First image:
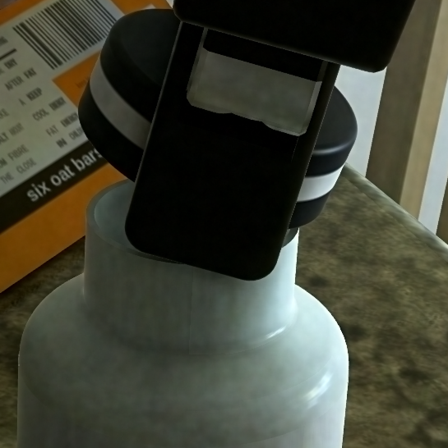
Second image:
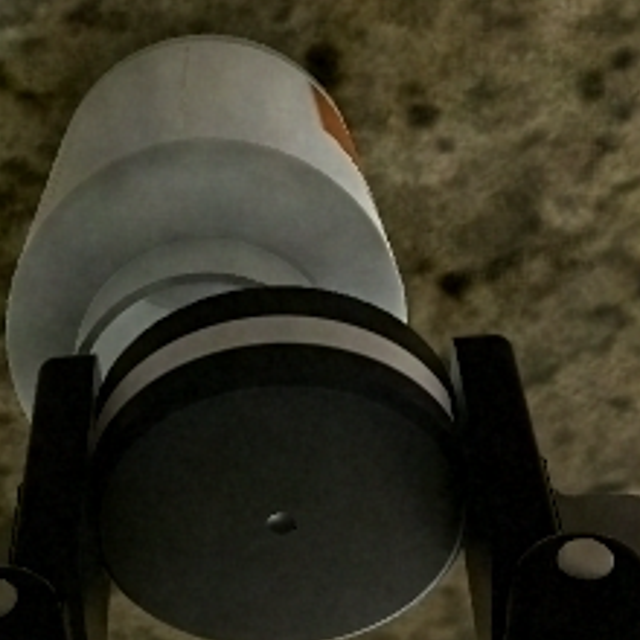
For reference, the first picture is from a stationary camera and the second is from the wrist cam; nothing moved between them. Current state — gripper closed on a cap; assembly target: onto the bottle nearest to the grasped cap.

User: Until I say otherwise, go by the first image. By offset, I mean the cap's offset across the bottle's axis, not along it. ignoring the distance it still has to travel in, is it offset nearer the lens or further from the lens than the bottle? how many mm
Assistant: further from the lens, 7 mm

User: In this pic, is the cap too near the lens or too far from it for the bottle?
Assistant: Too far

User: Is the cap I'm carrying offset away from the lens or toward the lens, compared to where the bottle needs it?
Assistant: It's offset away from the lens.

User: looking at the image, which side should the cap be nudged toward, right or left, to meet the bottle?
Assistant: left

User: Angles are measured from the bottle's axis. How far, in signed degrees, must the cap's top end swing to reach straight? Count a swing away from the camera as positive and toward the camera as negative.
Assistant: +2°

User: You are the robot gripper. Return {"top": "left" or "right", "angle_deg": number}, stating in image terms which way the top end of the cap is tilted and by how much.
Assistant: {"top": "right", "angle_deg": 19}
